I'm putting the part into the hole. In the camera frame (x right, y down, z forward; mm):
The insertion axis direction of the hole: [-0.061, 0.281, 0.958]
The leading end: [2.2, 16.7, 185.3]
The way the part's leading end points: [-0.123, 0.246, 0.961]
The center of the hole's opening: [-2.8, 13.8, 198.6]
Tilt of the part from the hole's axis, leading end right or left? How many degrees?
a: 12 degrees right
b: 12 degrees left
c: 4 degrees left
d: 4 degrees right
c
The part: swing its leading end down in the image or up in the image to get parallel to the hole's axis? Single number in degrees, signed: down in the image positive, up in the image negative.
2
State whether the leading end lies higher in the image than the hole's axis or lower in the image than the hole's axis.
lower
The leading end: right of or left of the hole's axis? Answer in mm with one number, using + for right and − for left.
4.2
